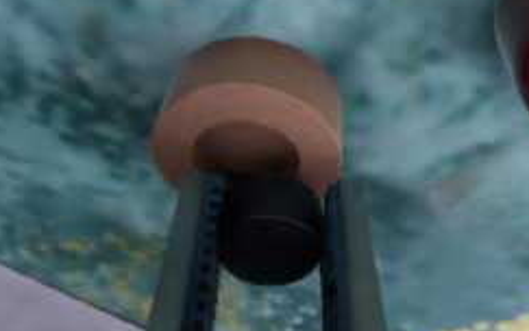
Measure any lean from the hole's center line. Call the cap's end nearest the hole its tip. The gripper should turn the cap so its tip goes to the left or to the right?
So the tip goes to the right.
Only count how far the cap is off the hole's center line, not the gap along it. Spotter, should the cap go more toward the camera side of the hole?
Yes
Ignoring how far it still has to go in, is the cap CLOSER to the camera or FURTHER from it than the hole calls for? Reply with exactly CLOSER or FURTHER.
FURTHER
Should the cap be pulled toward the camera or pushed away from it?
pulled
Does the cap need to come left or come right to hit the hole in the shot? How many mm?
Left, 9 mm
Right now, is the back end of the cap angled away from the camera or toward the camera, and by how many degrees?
Toward the camera, 8 degrees
